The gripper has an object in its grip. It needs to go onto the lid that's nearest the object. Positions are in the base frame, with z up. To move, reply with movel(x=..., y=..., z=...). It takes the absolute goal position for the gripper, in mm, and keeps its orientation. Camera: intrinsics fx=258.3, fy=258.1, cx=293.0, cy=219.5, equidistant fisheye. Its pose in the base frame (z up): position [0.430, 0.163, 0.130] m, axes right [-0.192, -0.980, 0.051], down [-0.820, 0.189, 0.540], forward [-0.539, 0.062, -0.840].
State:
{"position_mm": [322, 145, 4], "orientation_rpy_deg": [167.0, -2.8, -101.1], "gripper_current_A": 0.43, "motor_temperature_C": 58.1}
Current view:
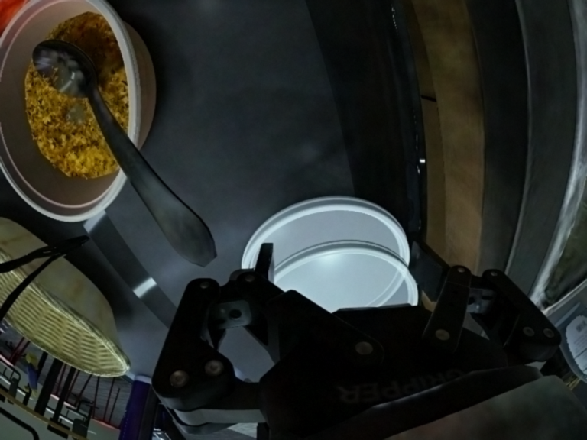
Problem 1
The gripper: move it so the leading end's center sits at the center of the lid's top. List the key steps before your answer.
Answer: Now at [322, 145, 4]
Move by [24, 2, -11]
x: 322 + 24 = 346
y: 145 + 2 = 147
z: 4 - 11 = -7
Answer: movel(x=346, y=147, z=-7)
